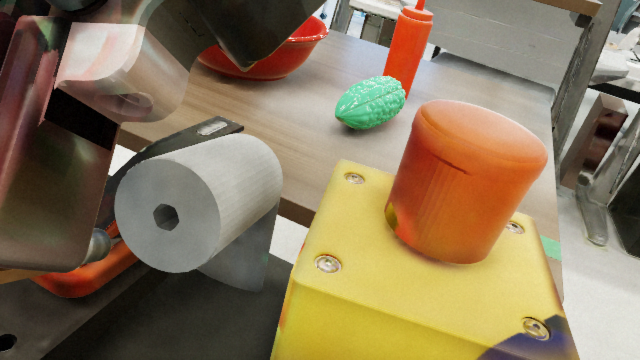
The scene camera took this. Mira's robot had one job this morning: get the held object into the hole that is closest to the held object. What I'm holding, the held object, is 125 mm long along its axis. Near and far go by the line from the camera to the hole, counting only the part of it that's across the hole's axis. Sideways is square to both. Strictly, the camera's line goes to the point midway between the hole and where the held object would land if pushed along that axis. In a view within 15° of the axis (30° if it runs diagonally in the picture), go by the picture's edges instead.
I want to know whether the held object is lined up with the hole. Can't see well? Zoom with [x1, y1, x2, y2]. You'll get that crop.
[60, 140, 220, 300]
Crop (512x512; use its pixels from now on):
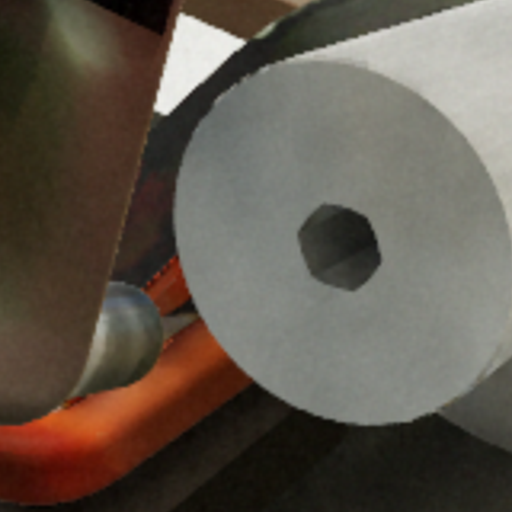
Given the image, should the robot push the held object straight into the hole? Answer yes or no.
No. Tilt the held object's back end 12 degrees down in the image and 7 degrees away from the camera, pivoting on its leading end. Move the held object 1.7 mm down in the image and 4.6 mm away from the camera. Then push it straight in.
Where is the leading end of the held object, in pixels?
(124, 333)
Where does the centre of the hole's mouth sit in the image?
(339, 247)
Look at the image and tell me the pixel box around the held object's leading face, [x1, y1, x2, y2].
[79, 281, 170, 386]
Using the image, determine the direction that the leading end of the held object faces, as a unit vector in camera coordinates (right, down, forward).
[0.22, 0.02, 0.98]
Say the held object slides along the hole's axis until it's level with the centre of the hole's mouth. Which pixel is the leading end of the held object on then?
(370, 208)
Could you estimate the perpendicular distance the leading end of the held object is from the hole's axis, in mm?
4.9 mm
